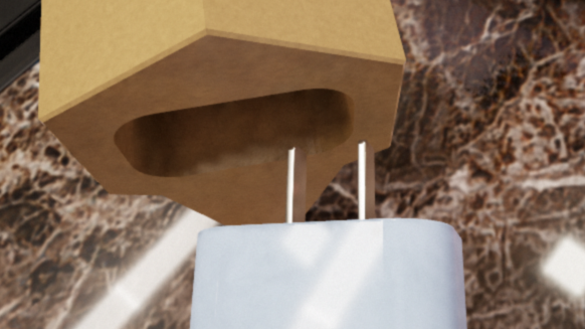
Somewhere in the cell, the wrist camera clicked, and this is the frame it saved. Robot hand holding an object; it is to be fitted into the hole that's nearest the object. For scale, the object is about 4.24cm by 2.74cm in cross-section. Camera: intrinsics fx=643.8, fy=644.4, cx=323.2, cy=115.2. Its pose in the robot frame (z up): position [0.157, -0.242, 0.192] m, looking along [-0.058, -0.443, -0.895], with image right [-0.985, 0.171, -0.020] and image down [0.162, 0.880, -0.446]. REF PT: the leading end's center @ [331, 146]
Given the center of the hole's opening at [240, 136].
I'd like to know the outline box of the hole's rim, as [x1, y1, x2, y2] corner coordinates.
[113, 88, 354, 176]

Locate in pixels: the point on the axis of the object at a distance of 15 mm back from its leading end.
[330, 231]

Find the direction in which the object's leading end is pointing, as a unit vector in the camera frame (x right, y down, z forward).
[0.02, -0.94, 0.35]

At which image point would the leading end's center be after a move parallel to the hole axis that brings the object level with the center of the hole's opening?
[324, 110]

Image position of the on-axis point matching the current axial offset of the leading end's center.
[244, 171]

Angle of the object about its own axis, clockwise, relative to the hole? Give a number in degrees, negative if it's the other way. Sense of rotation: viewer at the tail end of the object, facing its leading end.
-17

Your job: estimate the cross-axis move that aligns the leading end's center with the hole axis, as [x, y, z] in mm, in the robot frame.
[16.1, 0.0, -5.0]

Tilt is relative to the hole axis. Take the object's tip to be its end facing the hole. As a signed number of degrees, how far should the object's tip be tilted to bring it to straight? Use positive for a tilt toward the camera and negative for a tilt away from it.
-6°

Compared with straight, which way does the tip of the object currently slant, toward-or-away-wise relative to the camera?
Toward the camera

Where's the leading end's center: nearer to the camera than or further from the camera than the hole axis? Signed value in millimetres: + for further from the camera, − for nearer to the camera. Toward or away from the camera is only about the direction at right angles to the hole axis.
-5.1

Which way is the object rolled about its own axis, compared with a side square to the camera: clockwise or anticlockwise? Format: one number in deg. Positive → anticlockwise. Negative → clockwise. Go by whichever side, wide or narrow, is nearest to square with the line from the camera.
18

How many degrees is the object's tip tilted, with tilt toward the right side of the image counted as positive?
11°

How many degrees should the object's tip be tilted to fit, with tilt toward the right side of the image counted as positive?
-11°
